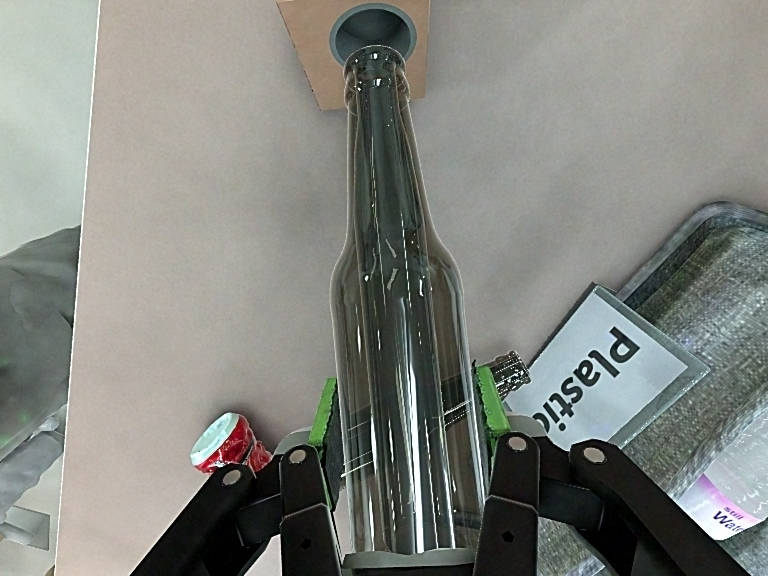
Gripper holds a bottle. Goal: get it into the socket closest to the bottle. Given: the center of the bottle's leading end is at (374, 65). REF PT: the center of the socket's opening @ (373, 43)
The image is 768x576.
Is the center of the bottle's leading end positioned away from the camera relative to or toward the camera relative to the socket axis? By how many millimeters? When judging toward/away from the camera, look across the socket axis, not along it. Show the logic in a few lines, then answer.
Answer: Leading end at (374, 65), socket at (373, 43)
Gap along the axis ≈ 4.4 mm
Pushed straight in, it lands at (373, 56)
Its miss has a component of 13.0 px away from the camera
Scale that way ≈ 1.98 px/mm
Offset = 13.0 / 1.98 = 6.6 mm
So: away, 6.6 mm
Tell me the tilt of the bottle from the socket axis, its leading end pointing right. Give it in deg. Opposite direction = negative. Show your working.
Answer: Leading end at (374, 65)
50 mm back along its center line: (385, 184)
If it were straight, that would be at (383, 180)
The difference has a component of 1.7 px right
At about 2.51 px/mm, that's 1.7 / 2.51 = 0.7 mm
Its tail end leans asin(0.7 / 50) = 1° that way, so its leading end points left
So: -1
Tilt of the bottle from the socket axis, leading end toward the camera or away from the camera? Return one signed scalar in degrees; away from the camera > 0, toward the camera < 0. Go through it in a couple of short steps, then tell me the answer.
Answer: If it were straight, the bottle would be seen about 50° from end-on
It's seen about 55° from end-on
Its tail end leans 55 - 50 = 5° away from the camera, so its leading end points toward the camera
So: -5
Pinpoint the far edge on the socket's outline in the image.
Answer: (375, 71)
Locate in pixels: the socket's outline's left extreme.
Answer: (335, 47)
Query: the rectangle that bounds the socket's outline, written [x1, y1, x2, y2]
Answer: [335, 8, 410, 71]
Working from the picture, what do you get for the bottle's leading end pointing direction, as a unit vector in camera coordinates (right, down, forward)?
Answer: [-0.09, -0.99, 0.06]
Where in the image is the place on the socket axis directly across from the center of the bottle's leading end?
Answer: (374, 53)
